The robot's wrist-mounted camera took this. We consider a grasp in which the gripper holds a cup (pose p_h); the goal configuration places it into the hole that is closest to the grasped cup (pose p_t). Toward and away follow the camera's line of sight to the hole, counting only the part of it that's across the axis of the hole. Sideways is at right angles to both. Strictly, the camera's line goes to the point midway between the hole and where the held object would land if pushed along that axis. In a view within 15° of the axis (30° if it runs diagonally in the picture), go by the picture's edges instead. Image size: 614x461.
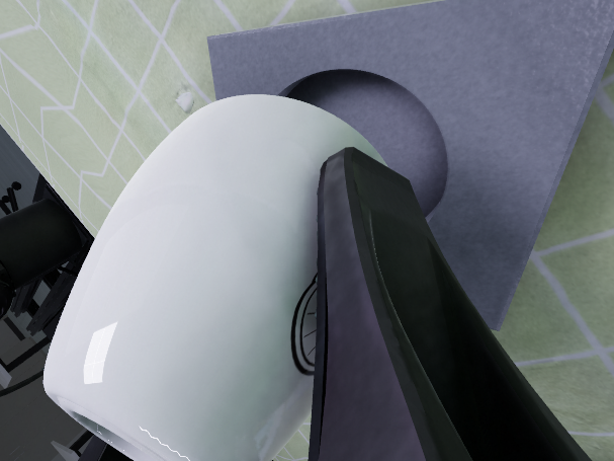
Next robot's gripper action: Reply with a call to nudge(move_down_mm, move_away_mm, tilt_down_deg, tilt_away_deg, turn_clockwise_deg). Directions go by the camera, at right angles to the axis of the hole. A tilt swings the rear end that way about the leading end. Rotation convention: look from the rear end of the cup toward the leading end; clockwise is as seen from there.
nudge(5.1, 0.4, -13, -2, 0)
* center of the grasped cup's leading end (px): x=271, y=211
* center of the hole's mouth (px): x=334, y=173
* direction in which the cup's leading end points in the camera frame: [0.44, -0.67, 0.59]
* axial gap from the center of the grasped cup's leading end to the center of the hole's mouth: 44.4 mm
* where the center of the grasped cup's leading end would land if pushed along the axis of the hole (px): x=326, y=163
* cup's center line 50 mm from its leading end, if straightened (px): x=161, y=305
